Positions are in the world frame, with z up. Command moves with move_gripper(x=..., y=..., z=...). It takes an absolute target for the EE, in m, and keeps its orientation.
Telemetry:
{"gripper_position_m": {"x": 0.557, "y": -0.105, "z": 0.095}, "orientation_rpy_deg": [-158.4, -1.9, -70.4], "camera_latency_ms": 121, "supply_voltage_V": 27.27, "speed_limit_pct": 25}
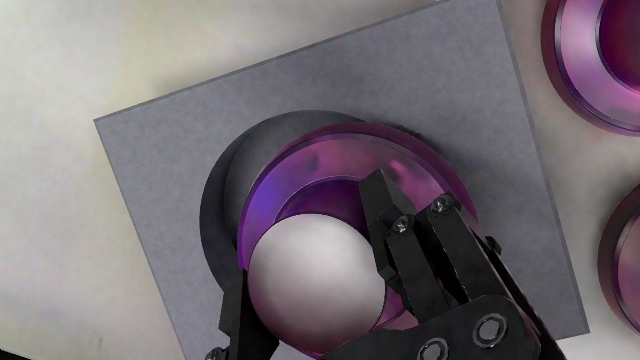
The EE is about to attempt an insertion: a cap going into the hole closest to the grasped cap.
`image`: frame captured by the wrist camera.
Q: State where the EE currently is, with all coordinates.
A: {"x": 0.557, "y": -0.105, "z": 0.095}
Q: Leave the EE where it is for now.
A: move_gripper(x=0.557, y=-0.105, z=0.095)
